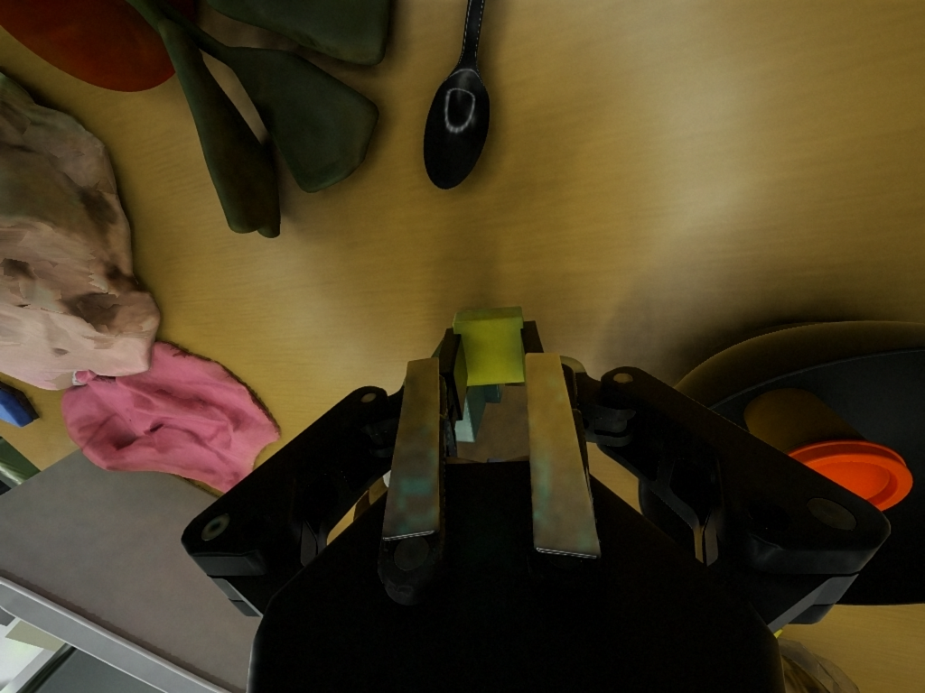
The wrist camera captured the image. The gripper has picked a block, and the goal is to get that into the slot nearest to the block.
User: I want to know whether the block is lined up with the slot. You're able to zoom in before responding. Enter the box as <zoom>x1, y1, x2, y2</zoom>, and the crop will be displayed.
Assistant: <zoom>340, 270, 600, 530</zoom>
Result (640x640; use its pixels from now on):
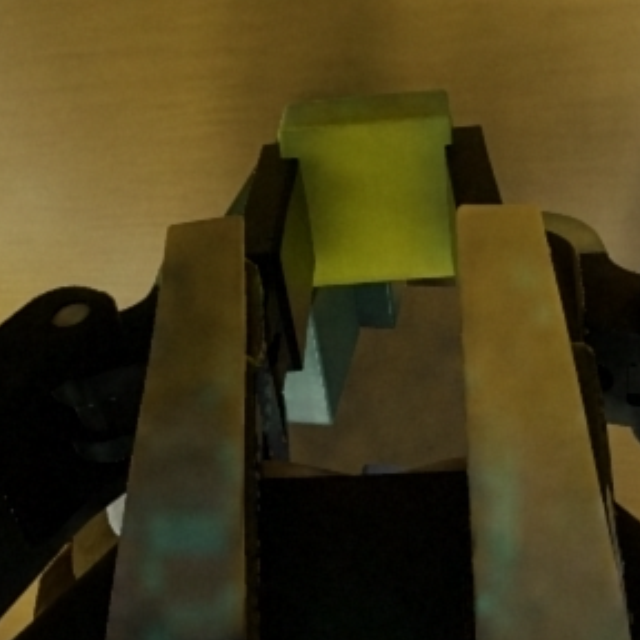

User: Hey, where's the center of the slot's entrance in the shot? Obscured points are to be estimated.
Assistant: (428, 497)

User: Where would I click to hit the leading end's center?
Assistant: (381, 266)

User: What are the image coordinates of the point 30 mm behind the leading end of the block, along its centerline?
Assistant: (364, 122)

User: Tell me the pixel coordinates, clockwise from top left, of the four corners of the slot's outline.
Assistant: (364, 461), (507, 477), (501, 537), (348, 517)

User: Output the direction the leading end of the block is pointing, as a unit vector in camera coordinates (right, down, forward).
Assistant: [0.14, 0.87, 0.48]

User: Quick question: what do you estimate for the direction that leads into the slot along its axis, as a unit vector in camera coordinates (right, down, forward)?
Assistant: [0.16, 0.86, 0.48]

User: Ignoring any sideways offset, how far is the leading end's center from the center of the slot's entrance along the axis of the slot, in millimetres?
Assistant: 61 mm

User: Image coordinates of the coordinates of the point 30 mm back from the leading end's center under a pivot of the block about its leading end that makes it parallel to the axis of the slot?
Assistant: (361, 123)

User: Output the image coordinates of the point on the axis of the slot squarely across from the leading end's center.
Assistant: (400, 273)

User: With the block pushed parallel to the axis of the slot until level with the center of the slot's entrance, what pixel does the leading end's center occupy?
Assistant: (412, 488)

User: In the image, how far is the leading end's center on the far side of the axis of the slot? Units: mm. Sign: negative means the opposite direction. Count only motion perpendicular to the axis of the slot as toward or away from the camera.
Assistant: 3

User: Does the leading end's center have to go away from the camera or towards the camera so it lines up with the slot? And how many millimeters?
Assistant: Towards, 3 mm

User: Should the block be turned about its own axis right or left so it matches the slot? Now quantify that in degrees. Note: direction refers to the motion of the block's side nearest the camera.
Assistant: Left, 11°

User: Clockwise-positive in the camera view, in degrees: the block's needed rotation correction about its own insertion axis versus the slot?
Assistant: 11°

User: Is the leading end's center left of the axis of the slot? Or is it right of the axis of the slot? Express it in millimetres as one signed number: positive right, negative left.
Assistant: -3

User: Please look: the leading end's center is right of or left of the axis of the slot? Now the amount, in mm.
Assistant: Left, 3 mm

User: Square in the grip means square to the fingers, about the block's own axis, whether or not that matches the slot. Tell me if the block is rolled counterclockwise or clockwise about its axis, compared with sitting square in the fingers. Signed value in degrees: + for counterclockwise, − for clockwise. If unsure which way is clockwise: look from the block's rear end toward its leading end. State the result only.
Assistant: -1
